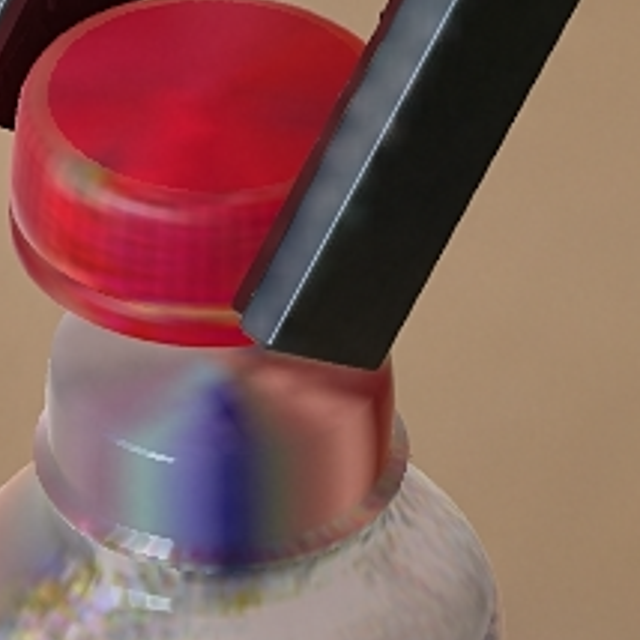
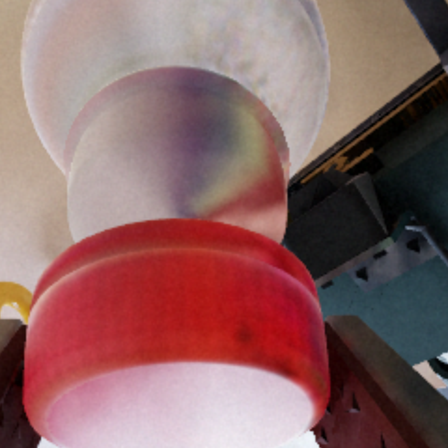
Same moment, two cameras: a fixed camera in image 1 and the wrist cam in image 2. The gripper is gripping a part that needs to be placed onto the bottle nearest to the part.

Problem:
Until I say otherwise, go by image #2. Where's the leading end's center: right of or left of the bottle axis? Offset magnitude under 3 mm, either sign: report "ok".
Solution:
ok
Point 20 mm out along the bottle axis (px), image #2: (178,332)
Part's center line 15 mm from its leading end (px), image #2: (180,410)
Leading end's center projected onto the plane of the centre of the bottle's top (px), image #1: (208,356)
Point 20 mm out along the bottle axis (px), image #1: (220,196)
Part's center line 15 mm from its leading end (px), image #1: (210,111)
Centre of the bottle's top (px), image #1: (220,351)
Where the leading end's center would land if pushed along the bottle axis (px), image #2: (178,237)
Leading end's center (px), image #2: (178,317)
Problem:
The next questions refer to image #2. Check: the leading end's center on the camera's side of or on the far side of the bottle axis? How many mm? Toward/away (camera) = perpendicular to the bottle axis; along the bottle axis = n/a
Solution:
Far side, 2 mm
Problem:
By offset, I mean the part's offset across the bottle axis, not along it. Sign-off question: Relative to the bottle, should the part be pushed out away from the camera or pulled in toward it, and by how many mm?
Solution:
In toward the camera, 2 mm
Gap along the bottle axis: 16 mm
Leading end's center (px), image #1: (208,228)
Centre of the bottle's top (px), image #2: (178,230)
